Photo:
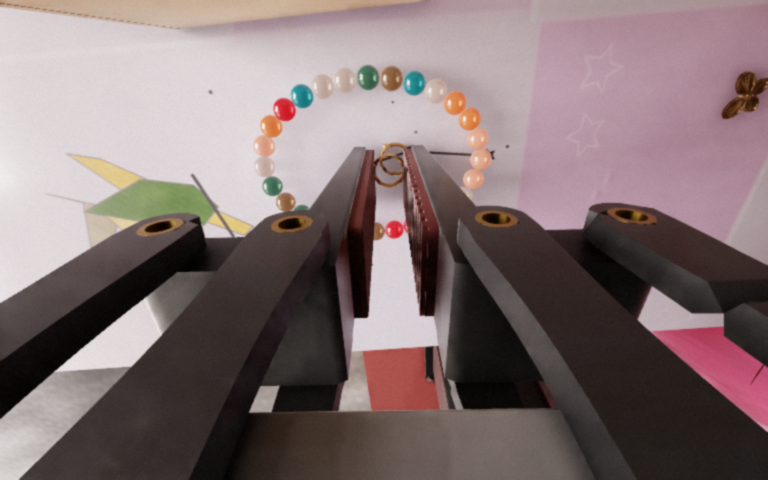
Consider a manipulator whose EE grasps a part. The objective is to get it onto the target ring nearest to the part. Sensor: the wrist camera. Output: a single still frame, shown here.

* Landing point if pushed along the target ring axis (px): [389, 166]
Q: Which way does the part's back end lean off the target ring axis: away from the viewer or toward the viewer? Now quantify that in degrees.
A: Toward, 2°
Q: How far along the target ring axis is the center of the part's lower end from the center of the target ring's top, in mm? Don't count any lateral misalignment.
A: Hard to tell from nearly end-on: probably 0 to 6 mm. A side view would help.
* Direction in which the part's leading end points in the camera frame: [0.00, -0.46, 0.89]
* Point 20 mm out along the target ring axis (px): [397, 175]
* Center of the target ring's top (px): [394, 159]
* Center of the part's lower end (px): [390, 169]
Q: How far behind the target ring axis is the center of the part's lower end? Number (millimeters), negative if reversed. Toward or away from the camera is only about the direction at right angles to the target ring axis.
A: 2.7
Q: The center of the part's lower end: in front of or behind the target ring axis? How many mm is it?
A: Behind, 2.7 mm
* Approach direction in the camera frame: [-0.01, -0.48, 0.88]
